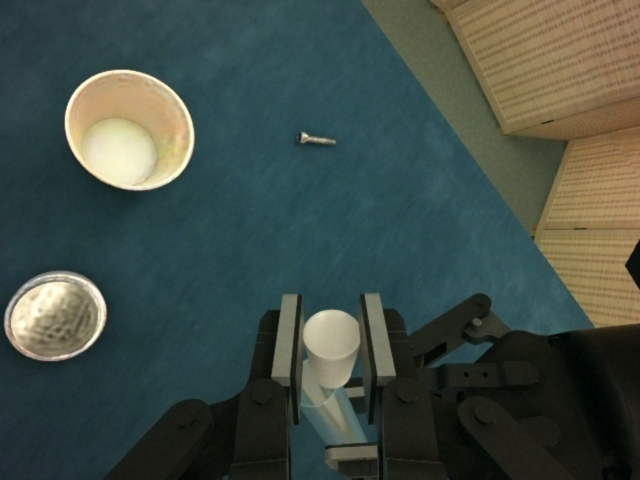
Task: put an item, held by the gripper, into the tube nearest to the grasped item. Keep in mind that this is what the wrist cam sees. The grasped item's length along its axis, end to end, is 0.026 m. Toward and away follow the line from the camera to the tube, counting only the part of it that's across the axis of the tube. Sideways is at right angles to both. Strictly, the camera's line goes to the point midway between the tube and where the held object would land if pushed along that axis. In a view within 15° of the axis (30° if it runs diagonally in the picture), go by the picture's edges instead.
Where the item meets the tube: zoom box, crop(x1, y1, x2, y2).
crop(290, 280, 430, 420)
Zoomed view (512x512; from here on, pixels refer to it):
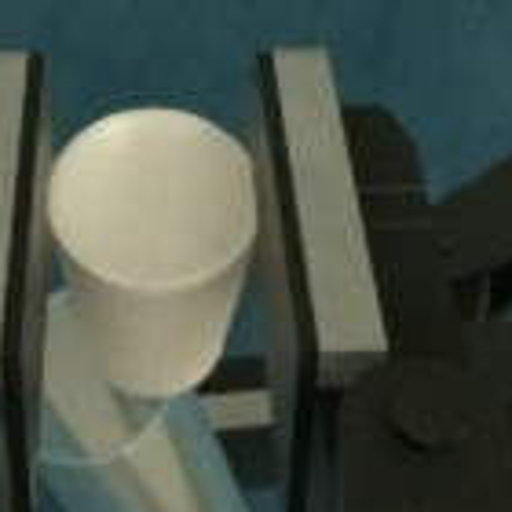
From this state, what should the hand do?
Swing the item's tail end 13° left, pivoting on its leading end. Shift the item 8.4 mm left and 4.3 mm away from the camera. Then push it straight in.
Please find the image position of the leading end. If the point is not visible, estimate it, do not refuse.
(152,333)
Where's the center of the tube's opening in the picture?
(84,369)
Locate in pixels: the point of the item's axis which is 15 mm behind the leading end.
(153,257)
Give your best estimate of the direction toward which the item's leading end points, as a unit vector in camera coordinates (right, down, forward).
[0.01, 0.73, 0.68]
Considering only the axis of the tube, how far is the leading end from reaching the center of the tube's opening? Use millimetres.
8.5 mm
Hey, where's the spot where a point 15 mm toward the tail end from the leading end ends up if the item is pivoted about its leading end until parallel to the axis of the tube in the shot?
(124,273)
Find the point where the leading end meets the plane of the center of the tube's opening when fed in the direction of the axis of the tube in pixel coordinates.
(166,364)
